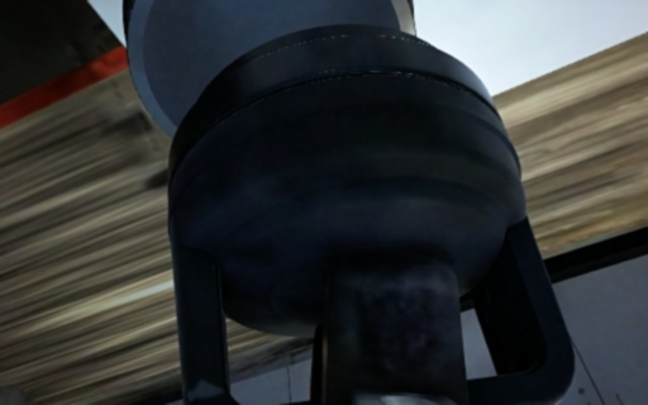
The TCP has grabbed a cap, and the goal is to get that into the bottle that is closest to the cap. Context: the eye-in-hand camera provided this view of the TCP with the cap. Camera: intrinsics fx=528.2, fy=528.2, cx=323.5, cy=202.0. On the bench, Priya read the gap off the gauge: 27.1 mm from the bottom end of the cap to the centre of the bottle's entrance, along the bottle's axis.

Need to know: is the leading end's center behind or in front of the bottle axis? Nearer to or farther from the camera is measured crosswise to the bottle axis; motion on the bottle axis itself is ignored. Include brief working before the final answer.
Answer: Leading end at (330, 143), bottle at (276, 67)
Gap along the axis ≈ 27.1 mm
Pushed straight in, it lands at (318, 84)
Its miss has a component of 22.3 px away from the viewer
Scale that way ≈ 3.14 px/mm
Offset = 22.3 / 3.14 = 7.1 mm
Answer: Behind

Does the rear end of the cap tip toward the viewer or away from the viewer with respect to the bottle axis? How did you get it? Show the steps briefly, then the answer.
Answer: Leading end at (330, 143)
30 mm back along its center line: (352, 247)
If it were straight, that would be at (348, 233)
The difference has a component of 16.2 px away from the viewer
At about 3.05 px/mm, that's 16.2 / 3.05 = 5.3 mm
Its rear end leans asin(5.3 / 30) = 10° that way, so its leading end points toward the viewer
Answer: Away
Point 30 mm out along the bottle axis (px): (283, 134)
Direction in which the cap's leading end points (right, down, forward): [-0.15, -0.81, 0.57]
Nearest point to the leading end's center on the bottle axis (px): (282, 127)
